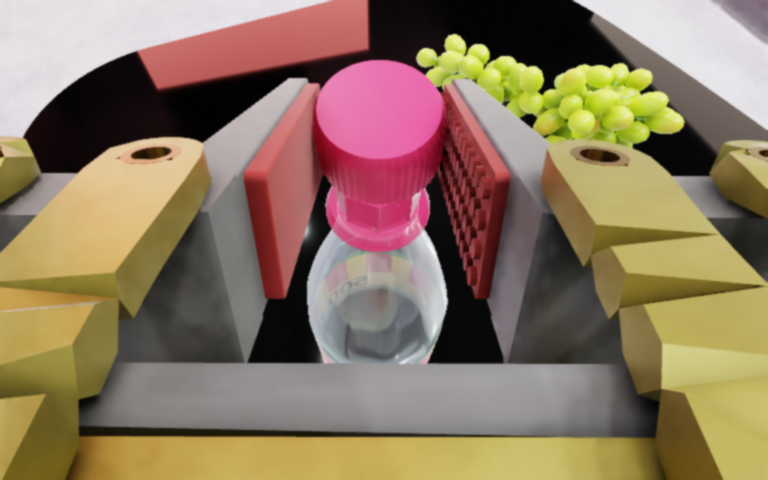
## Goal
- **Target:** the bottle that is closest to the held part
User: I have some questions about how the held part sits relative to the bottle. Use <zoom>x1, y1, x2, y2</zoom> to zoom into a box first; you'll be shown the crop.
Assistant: <zoom>300, 50, 530, 280</zoom>
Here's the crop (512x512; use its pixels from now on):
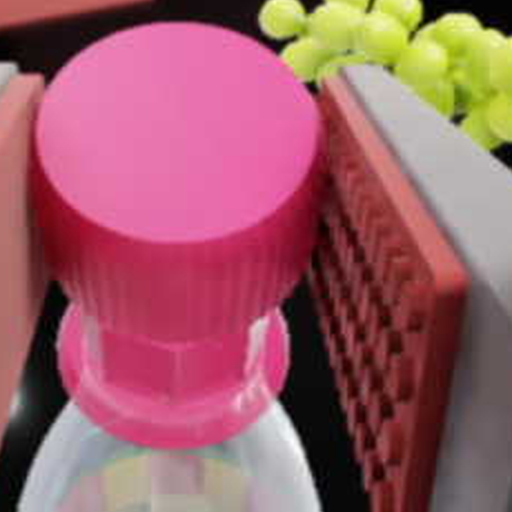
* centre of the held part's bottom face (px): (177, 225)
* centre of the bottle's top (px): (174, 267)
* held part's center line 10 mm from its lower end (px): (177, 166)
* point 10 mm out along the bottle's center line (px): (175, 210)

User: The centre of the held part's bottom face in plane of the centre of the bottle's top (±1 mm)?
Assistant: no
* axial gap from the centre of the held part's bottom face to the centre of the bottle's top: 10 mm
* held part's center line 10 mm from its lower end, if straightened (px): (178, 158)
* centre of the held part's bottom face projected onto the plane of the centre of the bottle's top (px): (176, 283)

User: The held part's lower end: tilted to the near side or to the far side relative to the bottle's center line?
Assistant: far side

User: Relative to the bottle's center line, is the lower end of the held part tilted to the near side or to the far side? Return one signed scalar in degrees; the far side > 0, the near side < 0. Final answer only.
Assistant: 6.4

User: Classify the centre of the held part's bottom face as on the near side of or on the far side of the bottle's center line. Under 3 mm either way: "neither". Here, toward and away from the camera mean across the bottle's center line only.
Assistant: neither

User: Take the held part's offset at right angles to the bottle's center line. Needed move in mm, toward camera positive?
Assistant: -2 mm

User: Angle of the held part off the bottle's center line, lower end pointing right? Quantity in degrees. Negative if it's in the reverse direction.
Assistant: 1.1

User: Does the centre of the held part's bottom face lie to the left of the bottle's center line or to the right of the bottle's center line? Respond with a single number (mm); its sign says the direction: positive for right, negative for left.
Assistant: 0

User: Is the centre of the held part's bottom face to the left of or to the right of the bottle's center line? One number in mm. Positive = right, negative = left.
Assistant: 0
